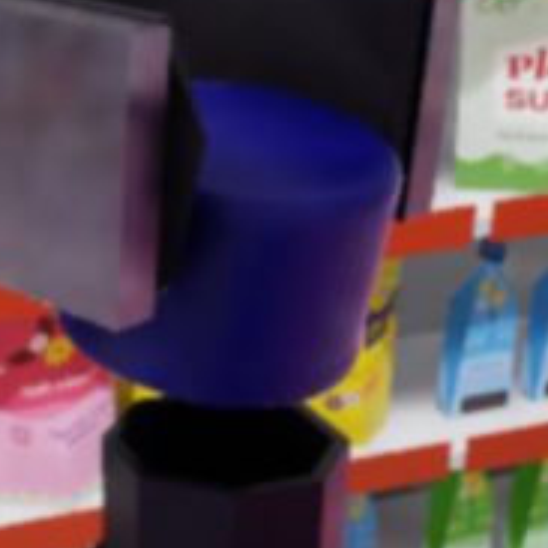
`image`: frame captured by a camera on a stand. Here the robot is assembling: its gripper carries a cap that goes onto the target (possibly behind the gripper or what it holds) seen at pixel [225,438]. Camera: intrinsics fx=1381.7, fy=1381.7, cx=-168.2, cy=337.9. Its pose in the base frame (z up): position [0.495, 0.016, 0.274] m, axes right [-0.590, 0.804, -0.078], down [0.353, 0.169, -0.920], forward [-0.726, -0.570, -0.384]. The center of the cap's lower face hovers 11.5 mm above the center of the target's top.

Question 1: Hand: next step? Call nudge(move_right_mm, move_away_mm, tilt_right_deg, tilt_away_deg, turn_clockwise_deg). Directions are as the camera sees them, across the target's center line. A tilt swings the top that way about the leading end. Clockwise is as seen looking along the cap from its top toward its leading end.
nudge(2.5, -1.7, -10, 8, 0)

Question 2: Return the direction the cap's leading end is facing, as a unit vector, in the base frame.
[-0.07, -0.21, -0.97]
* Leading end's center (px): (202, 320)
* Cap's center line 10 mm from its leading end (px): (224, 228)
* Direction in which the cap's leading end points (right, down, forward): [-0.05, 0.83, 0.55]
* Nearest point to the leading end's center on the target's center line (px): (229, 328)
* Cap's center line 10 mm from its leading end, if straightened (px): (204, 220)
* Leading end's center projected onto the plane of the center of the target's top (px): (199, 428)
